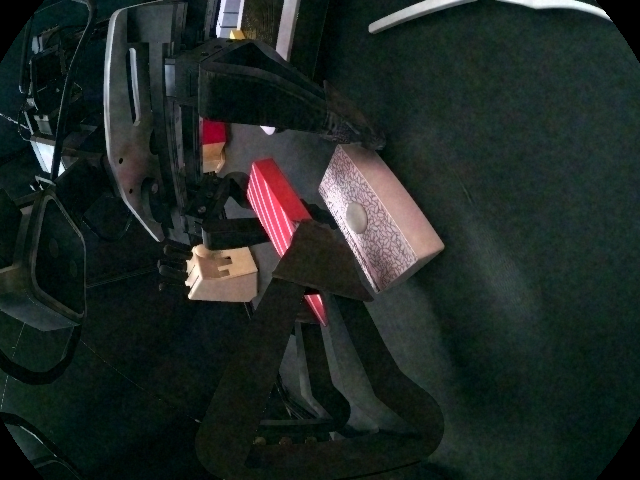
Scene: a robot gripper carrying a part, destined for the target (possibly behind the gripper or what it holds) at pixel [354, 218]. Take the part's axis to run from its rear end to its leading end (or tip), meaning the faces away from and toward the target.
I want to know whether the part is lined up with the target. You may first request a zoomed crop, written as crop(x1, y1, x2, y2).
crop(200, 100, 480, 380)
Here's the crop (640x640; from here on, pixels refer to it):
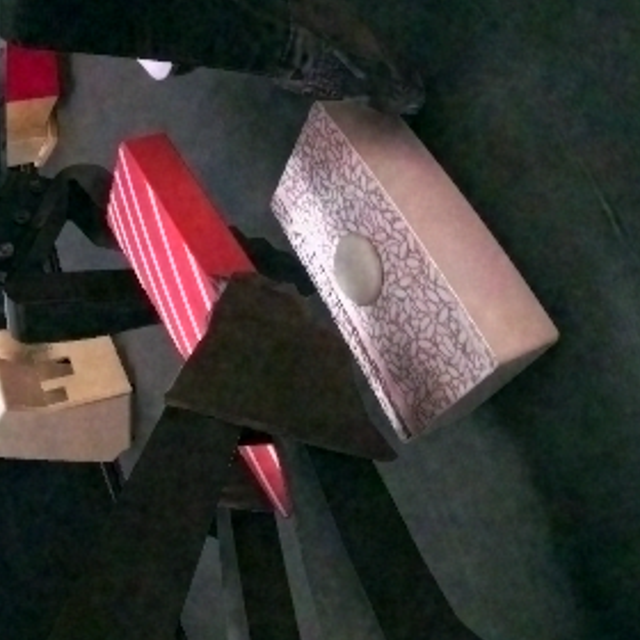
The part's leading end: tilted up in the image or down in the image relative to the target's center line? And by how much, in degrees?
6 deg up
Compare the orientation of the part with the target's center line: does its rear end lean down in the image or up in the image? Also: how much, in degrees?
6 deg down
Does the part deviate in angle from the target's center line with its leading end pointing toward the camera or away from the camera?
Away
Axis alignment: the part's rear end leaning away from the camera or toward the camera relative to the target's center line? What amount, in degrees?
6 deg toward
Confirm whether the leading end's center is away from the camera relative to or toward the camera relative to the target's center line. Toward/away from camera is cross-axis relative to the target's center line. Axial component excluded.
Away
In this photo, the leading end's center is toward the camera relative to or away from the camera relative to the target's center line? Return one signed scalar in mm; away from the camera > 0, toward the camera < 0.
2.4
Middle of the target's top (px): [353, 270]
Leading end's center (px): [238, 306]
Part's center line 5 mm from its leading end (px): [216, 315]
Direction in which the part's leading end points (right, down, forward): [0.78, -0.32, 0.53]
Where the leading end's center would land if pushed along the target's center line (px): [348, 280]
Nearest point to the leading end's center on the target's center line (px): [241, 296]
